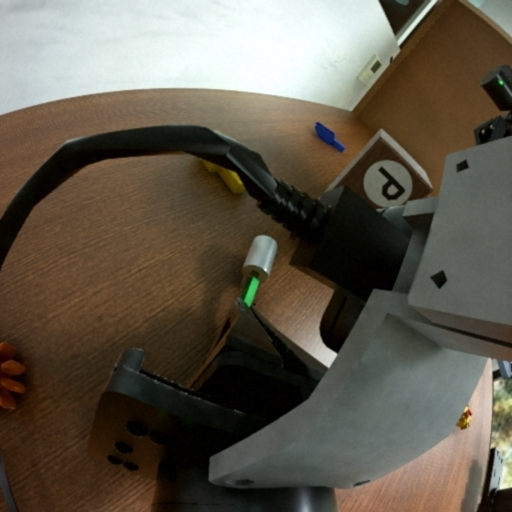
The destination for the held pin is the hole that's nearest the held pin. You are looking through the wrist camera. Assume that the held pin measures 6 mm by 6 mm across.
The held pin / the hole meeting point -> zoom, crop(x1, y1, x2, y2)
crop(190, 240, 290, 340)
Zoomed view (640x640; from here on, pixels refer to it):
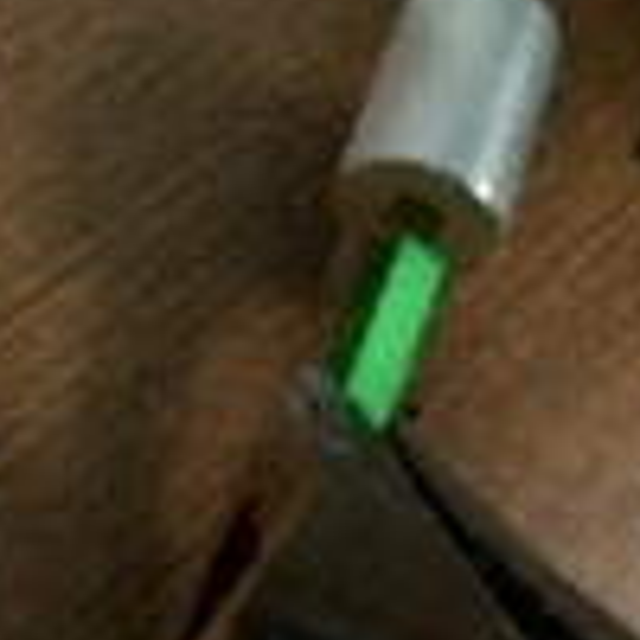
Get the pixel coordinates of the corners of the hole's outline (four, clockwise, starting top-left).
(403, 187), (459, 219), (429, 249), (373, 219)
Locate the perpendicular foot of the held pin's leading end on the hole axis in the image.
(415, 220)
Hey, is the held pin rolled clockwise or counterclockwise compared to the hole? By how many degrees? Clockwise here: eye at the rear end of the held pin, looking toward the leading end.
Can't tell exactly from this view: probably between 24° clockwise and 17° counterclockwise. A closer look or another angle would help.
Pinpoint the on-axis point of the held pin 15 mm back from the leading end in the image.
(367, 357)
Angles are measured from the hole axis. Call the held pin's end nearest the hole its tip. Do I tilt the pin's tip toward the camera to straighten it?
No.
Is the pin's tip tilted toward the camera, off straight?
Yes.
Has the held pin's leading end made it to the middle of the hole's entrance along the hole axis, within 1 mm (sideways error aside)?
Yes
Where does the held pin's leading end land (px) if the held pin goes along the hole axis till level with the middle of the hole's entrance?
(412, 238)
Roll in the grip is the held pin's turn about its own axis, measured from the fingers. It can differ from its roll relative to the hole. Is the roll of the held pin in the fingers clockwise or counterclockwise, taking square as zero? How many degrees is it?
Can't tell exactly from this view: probably between 23° clockwise and 18° counterclockwise. I'd look again from closer, or from another side.
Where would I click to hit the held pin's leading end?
(411, 240)
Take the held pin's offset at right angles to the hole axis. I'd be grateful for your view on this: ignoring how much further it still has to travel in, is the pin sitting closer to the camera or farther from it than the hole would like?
farther
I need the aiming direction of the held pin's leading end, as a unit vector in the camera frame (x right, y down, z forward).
[0.29, -0.74, 0.61]
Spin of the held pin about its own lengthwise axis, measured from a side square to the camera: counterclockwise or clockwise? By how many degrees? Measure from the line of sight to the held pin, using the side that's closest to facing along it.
Can't tell exactly from this view: somewhere between 68° clockwise and 27° clockwise. I'd look again from closer, or from another side.
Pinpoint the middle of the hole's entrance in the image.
(416, 219)
